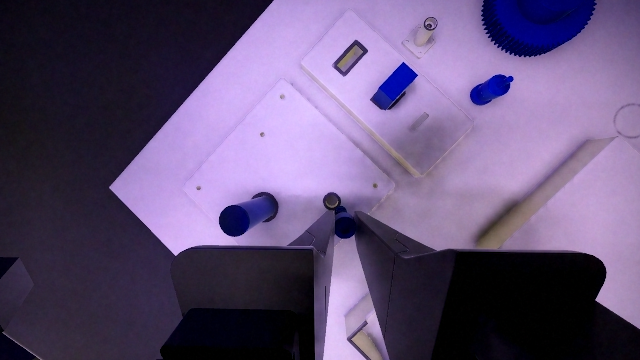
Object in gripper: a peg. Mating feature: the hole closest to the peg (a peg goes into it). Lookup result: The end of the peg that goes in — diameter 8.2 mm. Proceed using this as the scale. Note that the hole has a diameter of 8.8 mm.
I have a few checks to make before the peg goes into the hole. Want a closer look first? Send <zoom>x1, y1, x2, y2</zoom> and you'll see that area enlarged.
<zoom>300, 160, 400, 260</zoom>
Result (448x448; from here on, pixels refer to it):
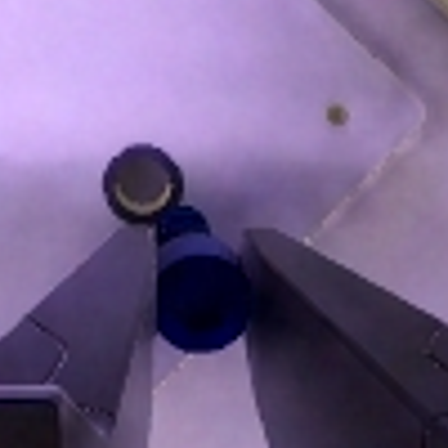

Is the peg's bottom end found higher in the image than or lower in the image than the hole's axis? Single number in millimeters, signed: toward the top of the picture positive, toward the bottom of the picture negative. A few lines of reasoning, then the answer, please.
Leading end at [181, 229], hole at [142, 185]
Gap along the axis ≈ 1.4 mm
Pushed straight in, it lands at [181, 228]
Its miss has a component of 42.0 px toward the bottom of the picture
Scale that way ≈ 6.38 px/mm
Offset = 42.0 / 6.38 = 6.6 mm
Answer: -6.6

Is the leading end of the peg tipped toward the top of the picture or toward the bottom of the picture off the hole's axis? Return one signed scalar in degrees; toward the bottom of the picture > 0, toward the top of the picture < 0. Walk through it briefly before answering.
Leading end at [181, 229]
20 mm back along its center line: [194, 278]
If it were straight, that would be at [188, 258]
The difference has a component of 20.9 px toward the bottom of the picture
At about 7.62 px/mm, that's 20.9 / 7.62 = 2.7 mm
Its rear end leans asin(2.7 / 20) = 8° that way, so its leading end points toward the top of the picture
Answer: -8

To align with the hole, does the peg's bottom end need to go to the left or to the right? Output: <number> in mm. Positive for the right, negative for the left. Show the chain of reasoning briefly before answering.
Leading end at [181, 229], hole at [142, 185]
Gap along the axis ≈ 1.4 mm
Pushed straight in, it lands at [181, 228]
Its miss has a component of 38.2 px to the right
Scale that way ≈ 6.42 px/mm
Offset = 38.2 / 6.42 = 6.0 mm
Answer: -6.0

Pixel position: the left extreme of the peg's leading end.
[154, 229]

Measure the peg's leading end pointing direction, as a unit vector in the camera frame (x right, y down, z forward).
[0.02, -0.15, 0.99]

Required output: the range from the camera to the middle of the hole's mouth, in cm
13.2 cm

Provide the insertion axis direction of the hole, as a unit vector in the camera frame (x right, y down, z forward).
[0.06, -0.02, 1.00]

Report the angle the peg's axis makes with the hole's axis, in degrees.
8

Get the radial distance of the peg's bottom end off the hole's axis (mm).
8.9
